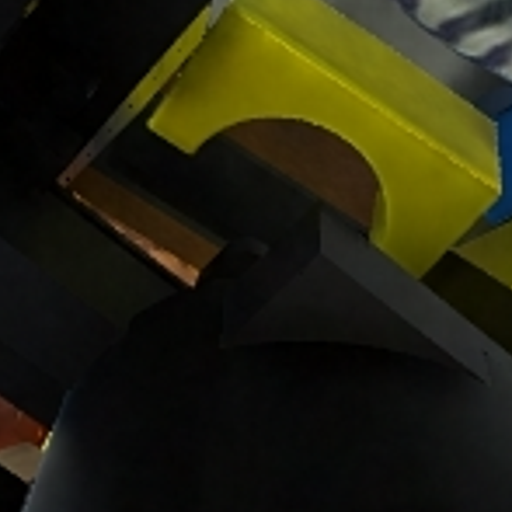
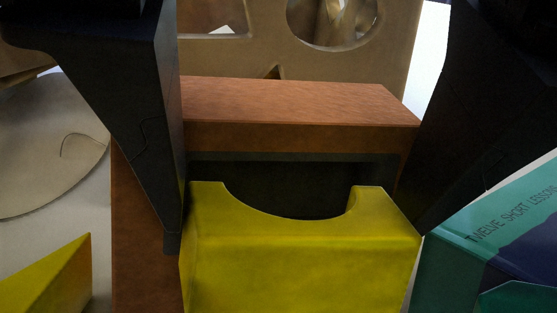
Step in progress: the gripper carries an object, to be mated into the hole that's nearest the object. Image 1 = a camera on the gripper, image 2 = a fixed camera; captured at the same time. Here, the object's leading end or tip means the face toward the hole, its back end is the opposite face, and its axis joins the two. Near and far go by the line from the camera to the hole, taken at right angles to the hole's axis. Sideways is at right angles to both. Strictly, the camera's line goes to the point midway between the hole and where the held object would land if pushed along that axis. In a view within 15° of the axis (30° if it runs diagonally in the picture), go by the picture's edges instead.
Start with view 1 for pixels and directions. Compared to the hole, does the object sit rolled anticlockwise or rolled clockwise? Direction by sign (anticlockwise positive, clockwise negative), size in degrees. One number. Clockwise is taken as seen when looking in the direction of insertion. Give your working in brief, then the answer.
Across its leading end, its midline runs from [165, 94] to [409, 254]
Matched to the hole, that would run from [163, 97] to [409, 250]
So it's rolled about 3° clockwise
So: -3
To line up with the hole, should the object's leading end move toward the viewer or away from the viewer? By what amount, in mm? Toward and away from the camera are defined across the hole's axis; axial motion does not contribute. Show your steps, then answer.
View 1: leading end at [290, 177], hole at [252, 206]
View 2: leading end at [281, 224], hole at [282, 204]
Let g be the gap along the axis, d the offset away from view 1's camera, and s the offset to the right in view 1
s ≈ 2.1 mm
In view 1 it looks 9.4 mm out along the axis: 0.85 g + 0.53 d = 9.4
In view 2 it looks -2.7 mm across the axis (right is positive): -0.65 d - 0.76 s = -2.7
Solving: g = 10.0 mm, d = 1.7 mm
So: 1.7 mm toward
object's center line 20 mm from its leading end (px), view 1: [347, 107]
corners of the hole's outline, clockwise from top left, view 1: [144, 89], [374, 240], [368, 329], [104, 163]
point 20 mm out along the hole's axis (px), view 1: [308, 140]
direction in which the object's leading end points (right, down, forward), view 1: [-0.55, 0.70, 0.45]
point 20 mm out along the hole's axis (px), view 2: [296, 238]
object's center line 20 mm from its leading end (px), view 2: [297, 261]
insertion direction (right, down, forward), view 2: [-0.20, -0.43, 0.88]
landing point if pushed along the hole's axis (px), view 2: [274, 207]
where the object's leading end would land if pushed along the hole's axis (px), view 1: [262, 209]
